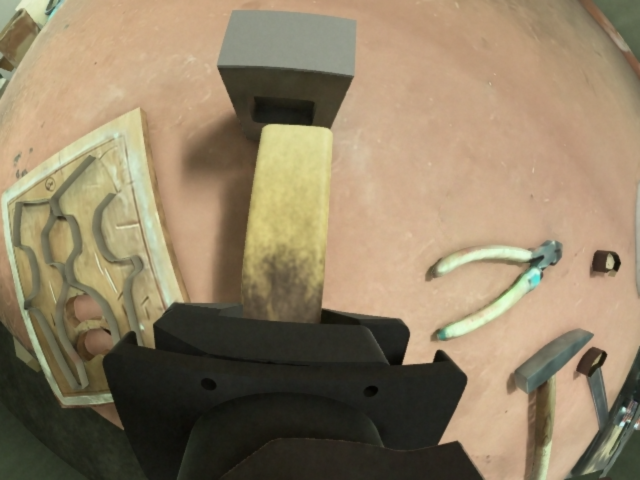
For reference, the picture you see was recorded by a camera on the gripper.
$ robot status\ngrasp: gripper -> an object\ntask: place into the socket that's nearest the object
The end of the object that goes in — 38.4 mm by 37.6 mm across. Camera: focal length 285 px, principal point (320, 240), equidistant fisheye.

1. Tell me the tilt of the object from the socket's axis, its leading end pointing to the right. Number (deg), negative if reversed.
1
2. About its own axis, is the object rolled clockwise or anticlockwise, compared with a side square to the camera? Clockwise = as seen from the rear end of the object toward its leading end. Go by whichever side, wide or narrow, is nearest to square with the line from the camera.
Anticlockwise
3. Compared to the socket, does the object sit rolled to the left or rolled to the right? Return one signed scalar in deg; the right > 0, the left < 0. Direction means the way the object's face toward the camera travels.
-7
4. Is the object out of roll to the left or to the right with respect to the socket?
Left
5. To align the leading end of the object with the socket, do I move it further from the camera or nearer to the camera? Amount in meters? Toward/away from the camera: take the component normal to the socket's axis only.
0.0022 m further
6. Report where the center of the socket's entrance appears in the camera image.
(281, 112)
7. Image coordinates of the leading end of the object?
(299, 136)
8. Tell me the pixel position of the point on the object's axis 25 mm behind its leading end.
(294, 179)
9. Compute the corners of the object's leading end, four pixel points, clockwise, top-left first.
(262, 122), (332, 126), (330, 149), (273, 145)
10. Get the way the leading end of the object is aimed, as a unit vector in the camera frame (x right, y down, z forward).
[0.09, -1.00, 0.00]
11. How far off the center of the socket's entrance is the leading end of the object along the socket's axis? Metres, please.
0.0148 m
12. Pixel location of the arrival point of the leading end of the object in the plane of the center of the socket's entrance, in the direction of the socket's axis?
(301, 113)
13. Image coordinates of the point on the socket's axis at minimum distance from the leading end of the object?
(279, 135)
